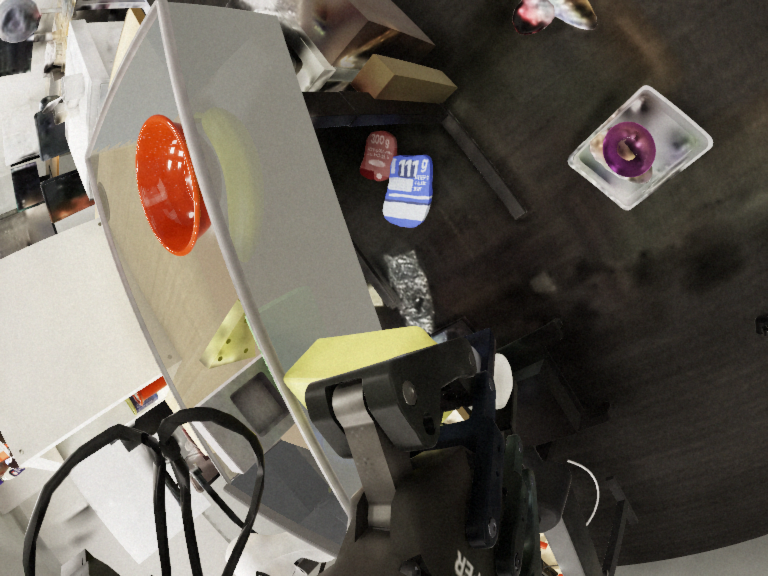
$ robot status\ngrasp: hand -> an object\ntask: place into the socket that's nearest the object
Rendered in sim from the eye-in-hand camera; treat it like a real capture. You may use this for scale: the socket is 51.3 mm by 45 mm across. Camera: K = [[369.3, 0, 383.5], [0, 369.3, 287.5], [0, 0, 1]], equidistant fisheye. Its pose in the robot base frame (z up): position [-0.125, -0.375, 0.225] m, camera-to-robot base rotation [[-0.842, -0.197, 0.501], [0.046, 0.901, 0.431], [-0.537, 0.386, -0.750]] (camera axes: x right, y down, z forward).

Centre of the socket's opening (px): (261, 404)
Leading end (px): (320, 383)
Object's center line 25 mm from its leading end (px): (344, 383)
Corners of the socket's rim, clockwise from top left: (228, 396), (261, 369), (292, 410), (262, 439)
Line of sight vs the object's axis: 37.7°
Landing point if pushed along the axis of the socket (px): (254, 400)

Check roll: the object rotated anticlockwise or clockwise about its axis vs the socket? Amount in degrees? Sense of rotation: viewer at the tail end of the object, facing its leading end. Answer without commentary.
Anticlockwise, 7.2°

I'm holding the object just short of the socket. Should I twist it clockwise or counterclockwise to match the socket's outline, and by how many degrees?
Clockwise, 7.2 degrees.

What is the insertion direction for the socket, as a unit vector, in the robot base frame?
[0.83, 0.56, 0.00]

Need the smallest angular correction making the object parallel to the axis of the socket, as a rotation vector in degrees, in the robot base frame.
[1, -1, 10]

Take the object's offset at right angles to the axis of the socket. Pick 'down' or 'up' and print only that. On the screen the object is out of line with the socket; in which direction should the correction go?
down

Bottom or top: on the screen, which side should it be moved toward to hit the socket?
bottom

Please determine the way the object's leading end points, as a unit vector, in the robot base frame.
[0.91, 0.41, -0.02]

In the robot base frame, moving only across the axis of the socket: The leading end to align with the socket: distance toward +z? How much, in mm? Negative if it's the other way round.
-3.6

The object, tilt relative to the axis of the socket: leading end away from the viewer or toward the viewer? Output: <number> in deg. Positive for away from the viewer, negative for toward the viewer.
-2.5

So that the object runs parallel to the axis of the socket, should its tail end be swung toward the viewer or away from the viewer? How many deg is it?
Toward, 2.5°

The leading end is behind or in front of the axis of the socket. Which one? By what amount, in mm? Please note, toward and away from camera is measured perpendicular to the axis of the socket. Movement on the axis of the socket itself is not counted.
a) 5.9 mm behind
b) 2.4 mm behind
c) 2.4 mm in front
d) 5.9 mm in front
d

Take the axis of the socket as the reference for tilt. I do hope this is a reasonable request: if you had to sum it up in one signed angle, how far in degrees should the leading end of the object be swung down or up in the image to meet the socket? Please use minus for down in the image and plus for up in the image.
-9.8°

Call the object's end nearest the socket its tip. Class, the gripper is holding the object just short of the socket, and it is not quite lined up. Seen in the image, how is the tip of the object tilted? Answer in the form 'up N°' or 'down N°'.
up 9.8°
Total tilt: 10.1°
